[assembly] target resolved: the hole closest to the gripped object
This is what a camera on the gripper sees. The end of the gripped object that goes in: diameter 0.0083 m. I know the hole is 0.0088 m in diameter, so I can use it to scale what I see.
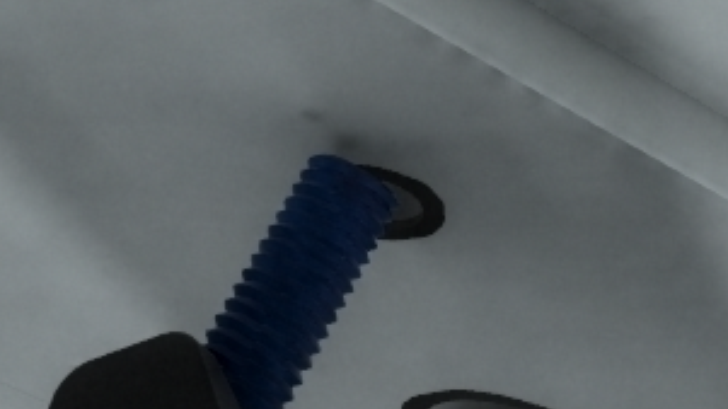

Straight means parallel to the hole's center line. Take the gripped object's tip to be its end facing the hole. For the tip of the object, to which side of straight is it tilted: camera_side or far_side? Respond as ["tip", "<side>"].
["tip", "camera_side"]
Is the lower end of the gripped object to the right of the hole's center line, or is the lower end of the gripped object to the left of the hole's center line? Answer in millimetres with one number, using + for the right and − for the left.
-2
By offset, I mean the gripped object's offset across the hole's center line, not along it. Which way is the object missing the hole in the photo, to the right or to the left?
It's missing it to the left.
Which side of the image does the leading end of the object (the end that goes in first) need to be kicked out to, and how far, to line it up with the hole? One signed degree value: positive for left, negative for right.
17°
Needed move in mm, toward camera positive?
-10 mm
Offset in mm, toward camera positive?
10 mm
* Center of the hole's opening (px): [374, 203]
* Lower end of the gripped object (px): [355, 179]
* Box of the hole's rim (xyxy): [325, 176, 423, 229]
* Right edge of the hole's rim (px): [423, 216]
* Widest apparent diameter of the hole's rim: 100 px
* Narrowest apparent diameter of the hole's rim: 48 px
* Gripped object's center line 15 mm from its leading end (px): [257, 346]
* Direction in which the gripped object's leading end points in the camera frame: [0.51, -0.75, 0.42]
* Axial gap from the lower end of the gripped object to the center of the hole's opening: 3 mm
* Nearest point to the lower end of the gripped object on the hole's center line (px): [366, 239]
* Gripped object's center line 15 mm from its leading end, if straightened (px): [313, 357]
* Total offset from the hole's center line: 10 mm
